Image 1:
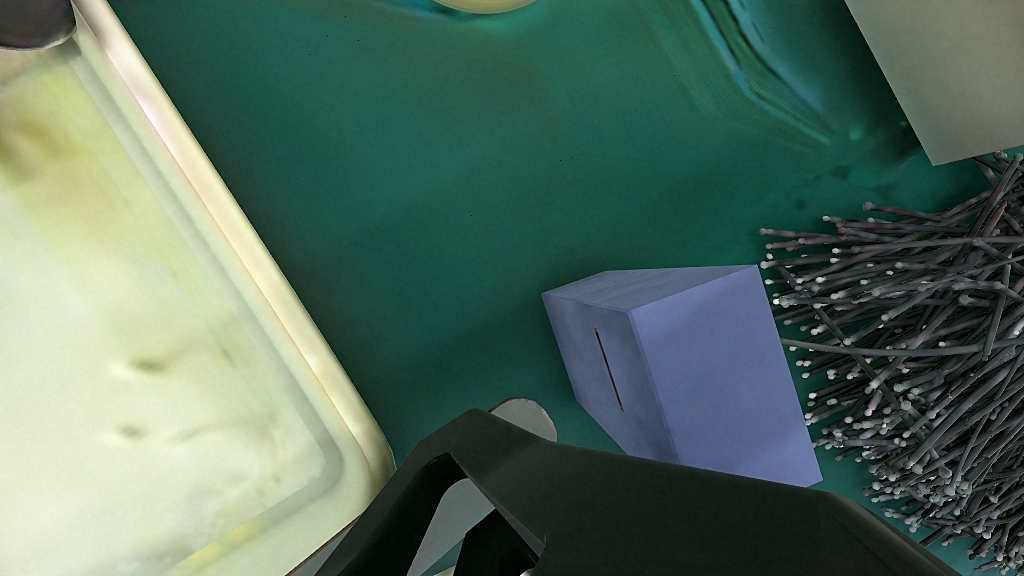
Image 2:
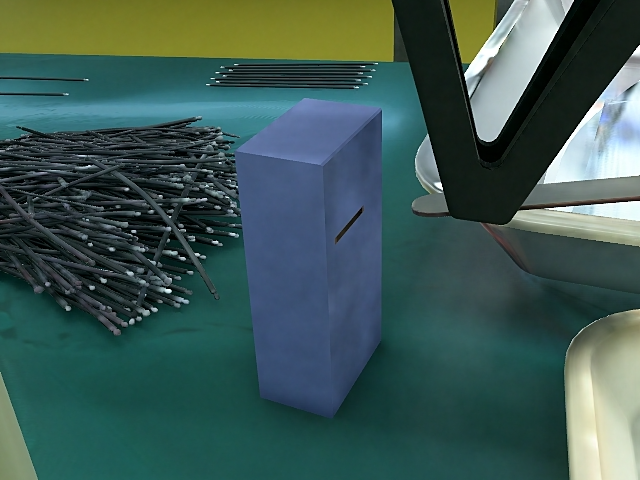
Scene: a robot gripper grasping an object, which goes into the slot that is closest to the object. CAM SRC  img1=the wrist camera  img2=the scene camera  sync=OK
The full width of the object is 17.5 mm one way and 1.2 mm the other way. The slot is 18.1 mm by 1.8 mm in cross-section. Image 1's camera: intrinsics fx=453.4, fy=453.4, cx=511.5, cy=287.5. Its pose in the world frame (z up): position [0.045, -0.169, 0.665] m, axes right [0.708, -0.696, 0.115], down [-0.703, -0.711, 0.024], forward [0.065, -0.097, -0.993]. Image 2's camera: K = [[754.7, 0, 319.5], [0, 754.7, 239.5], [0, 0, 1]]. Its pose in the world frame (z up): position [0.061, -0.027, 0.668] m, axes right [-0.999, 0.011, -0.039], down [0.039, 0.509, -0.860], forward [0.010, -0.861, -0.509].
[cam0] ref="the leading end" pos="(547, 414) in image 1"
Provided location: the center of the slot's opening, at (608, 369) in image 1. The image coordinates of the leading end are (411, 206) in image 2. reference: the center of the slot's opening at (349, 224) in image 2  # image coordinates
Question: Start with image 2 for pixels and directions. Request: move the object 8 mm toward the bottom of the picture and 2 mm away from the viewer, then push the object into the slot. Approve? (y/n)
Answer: No. Swing the object's tail end 15° toward the bottom of the picture and 11° toward the viewer, pivoting on its leading end. Turn it 9° anticlockwise, as seen from its tail end. Then make that move, and push it straight in.
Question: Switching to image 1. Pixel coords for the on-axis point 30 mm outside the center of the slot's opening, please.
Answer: (482, 417)
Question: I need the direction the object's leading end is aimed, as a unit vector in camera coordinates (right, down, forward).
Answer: [0.78, -0.59, 0.21]
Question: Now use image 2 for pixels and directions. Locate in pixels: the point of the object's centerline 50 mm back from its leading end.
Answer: (612, 189)
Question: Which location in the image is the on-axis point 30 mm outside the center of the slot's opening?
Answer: (456, 244)
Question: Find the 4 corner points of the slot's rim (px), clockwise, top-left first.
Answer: (362, 206), (362, 212), (336, 242), (336, 236)
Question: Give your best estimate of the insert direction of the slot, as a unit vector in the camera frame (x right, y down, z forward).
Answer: [-0.91, -0.18, 0.38]
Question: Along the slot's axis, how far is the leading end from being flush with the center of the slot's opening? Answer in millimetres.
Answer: 17 mm
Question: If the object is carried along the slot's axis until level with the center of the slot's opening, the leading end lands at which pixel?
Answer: (351, 196)
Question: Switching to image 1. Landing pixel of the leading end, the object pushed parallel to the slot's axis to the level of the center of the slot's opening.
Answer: (623, 385)
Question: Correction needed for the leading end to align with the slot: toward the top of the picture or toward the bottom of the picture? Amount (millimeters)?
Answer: up, 4 mm
